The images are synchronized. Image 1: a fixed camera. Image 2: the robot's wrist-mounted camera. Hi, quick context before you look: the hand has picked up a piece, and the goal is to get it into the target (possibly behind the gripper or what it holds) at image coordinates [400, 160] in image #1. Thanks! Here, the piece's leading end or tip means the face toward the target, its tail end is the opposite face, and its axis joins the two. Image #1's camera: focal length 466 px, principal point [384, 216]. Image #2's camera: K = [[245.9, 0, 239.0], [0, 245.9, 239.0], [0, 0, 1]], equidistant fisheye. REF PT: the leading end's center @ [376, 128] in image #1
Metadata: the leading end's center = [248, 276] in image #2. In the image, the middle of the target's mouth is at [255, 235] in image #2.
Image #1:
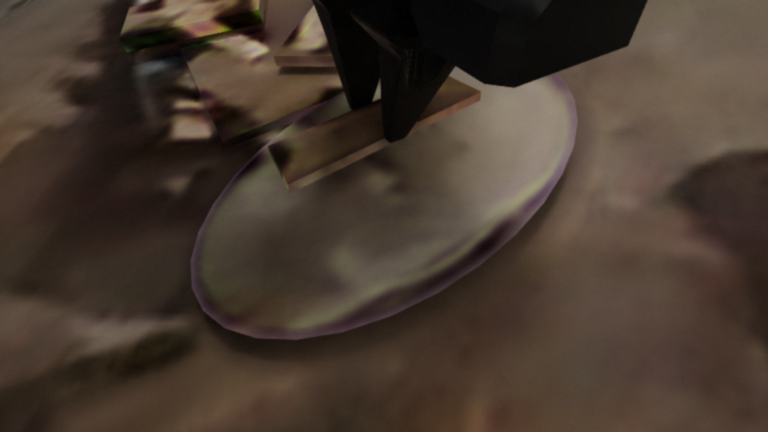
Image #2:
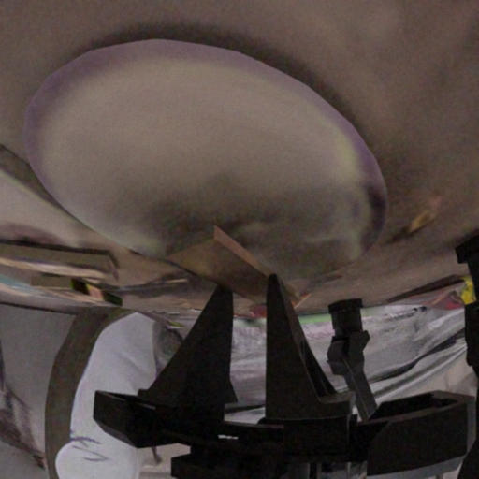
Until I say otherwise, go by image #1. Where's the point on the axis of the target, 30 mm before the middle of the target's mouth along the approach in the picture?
[396, 116]
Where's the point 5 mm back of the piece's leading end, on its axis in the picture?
[376, 120]
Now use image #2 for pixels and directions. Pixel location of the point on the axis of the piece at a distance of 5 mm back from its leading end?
[248, 285]
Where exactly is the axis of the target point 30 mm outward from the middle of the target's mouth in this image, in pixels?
[260, 287]
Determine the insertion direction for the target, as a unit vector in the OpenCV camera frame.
[-0.05, -0.91, 0.41]
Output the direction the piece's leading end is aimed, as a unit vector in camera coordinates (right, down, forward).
[-0.02, -0.89, 0.46]
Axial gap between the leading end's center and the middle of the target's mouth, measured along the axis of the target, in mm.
20.8 mm
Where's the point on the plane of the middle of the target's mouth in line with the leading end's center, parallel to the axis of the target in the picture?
[246, 243]
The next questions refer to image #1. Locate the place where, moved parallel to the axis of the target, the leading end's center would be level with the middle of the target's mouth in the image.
[380, 157]
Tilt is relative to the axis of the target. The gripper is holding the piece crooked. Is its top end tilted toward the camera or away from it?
away
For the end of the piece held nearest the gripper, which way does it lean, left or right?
right
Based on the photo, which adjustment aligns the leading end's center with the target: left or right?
right
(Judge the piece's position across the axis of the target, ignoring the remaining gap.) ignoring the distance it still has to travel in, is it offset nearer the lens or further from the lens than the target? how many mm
further from the lens, 4.4 mm
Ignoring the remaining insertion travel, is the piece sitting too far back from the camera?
Yes.
